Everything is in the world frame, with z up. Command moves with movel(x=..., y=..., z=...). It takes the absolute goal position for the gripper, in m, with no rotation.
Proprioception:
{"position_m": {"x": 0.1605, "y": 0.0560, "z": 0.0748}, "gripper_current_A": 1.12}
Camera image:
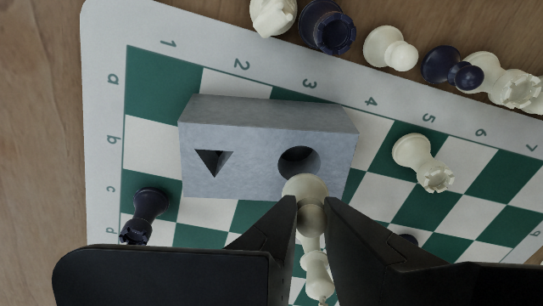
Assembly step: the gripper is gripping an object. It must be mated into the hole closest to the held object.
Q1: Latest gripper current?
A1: 1.12 A

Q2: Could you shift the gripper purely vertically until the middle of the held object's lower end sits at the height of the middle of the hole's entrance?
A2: movel(x=0.1605, y=0.0560, z=0.0561)
